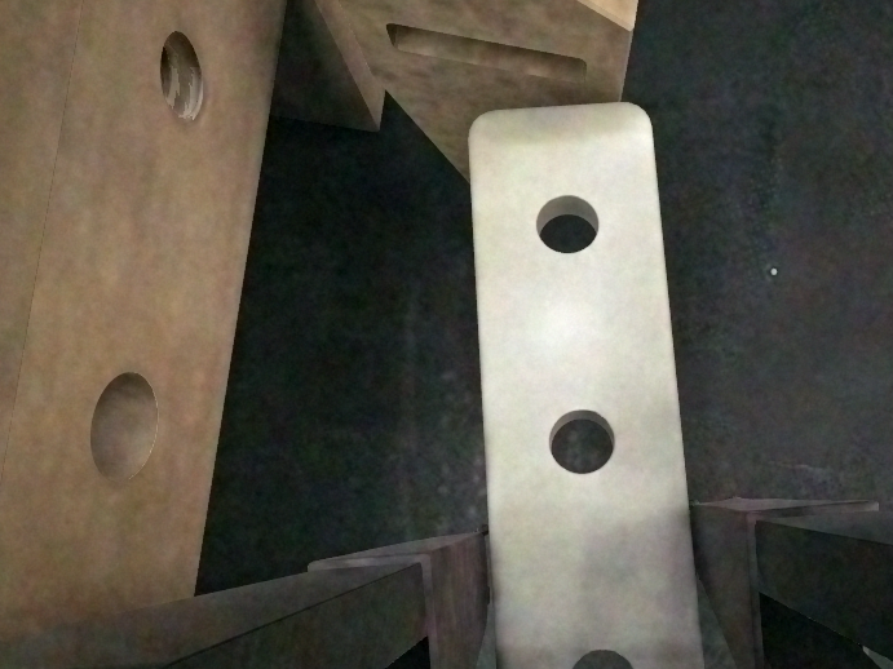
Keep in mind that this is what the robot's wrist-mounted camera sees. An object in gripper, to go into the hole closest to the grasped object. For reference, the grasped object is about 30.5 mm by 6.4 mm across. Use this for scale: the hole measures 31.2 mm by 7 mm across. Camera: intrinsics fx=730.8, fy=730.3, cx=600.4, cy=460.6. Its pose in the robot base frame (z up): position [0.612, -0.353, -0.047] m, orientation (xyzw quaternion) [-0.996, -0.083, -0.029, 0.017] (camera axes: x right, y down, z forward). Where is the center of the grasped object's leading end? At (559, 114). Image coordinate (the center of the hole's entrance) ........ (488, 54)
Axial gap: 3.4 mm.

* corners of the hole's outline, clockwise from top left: (383, 21), (587, 59), (585, 84), (393, 49)
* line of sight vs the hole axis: 61°
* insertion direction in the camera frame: [0.15, -0.99, 0.04]
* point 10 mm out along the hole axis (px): (478, 115)
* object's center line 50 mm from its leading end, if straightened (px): (514, 405)
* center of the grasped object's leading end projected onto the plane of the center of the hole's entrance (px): (562, 94)

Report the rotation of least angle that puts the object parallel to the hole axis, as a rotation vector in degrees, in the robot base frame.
[9, 0, -12]

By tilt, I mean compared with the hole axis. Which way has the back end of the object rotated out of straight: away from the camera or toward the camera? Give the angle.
Toward the camera, 10°

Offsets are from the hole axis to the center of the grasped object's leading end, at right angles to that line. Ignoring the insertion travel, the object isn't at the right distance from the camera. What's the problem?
It's too far from the camera.

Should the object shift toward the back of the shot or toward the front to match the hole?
Toward the front

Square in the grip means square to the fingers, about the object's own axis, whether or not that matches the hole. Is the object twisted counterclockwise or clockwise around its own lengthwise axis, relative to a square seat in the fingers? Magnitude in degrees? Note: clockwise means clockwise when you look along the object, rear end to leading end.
clockwise, 2°

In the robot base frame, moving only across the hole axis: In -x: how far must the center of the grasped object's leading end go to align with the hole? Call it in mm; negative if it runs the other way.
11.9

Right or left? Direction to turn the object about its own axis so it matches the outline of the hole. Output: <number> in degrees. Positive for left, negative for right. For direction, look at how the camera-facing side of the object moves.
-3

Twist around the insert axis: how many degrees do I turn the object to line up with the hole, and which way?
3°, clockwise

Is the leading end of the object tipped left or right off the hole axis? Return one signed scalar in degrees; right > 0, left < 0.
-11

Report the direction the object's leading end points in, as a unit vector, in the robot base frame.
[-0.23, 0.96, -0.15]
